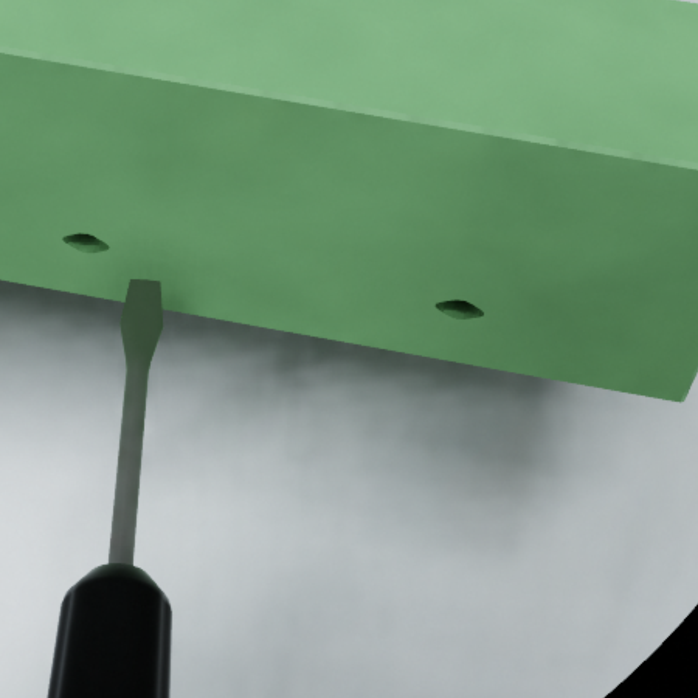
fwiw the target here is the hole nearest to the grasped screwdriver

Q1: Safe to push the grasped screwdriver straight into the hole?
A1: Not yet. Swing the grasped screwdriver's rear end 9° left, pivoting on its leading end. Move the grasped screwdriver 9.2 mm left and 4.6 mm to the far side. Then push it straight in.
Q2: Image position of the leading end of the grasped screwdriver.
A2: (145, 280)
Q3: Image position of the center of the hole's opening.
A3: (86, 243)
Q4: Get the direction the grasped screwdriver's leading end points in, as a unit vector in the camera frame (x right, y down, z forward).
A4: [0.02, -0.71, 0.71]
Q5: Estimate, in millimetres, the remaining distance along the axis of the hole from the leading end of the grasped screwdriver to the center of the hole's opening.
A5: 7.6 mm
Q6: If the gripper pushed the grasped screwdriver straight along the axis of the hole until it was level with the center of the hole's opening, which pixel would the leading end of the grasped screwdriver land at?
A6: (157, 242)
